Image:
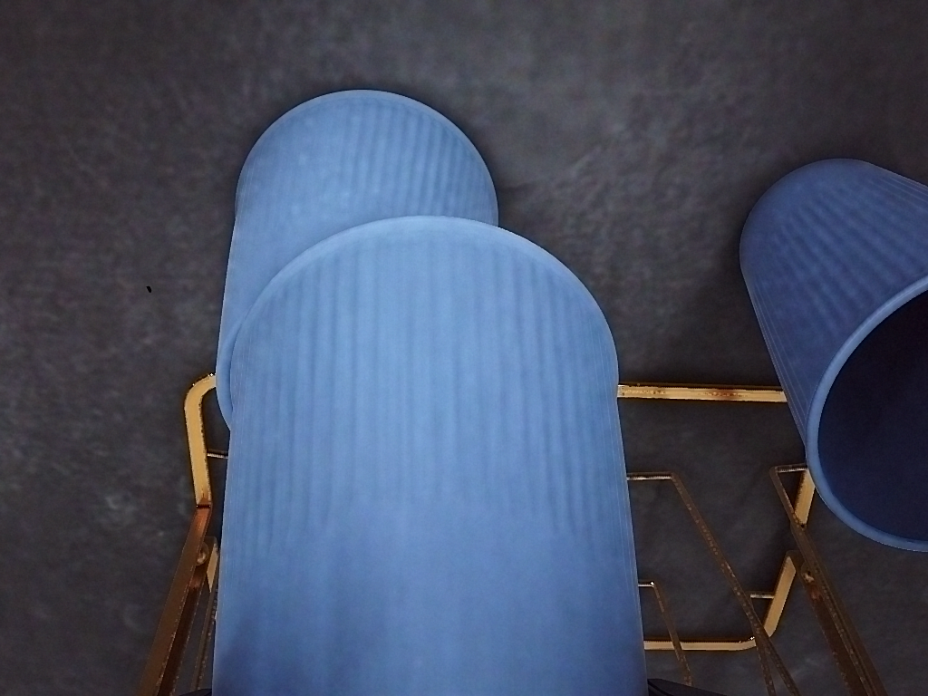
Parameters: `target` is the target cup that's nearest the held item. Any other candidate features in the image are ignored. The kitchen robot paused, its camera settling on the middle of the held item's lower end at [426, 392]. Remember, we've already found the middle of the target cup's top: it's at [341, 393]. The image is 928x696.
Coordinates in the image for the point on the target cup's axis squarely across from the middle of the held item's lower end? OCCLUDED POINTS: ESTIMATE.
[339, 405]

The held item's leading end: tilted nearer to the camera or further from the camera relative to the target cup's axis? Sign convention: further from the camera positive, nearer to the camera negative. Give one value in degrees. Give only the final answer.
-1.3

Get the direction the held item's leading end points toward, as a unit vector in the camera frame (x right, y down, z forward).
[-0.04, -0.50, 0.86]

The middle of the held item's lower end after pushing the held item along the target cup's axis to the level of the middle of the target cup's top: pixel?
[426, 380]

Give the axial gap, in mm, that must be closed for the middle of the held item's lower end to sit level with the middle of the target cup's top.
5 mm

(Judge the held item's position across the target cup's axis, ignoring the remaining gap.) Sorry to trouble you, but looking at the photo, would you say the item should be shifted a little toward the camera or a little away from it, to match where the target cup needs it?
away

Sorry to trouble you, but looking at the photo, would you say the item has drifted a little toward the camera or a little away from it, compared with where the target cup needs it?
toward

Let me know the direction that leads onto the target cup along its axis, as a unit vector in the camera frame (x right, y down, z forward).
[-0.03, -0.48, 0.87]

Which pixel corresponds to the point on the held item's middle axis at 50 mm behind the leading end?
[429, 547]

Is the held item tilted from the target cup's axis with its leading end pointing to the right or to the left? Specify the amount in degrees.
Left, 0.9°

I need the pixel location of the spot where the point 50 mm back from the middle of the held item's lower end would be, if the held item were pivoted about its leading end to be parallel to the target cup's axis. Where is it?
[425, 542]

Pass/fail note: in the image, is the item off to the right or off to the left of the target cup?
Off to the right

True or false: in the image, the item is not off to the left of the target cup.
True
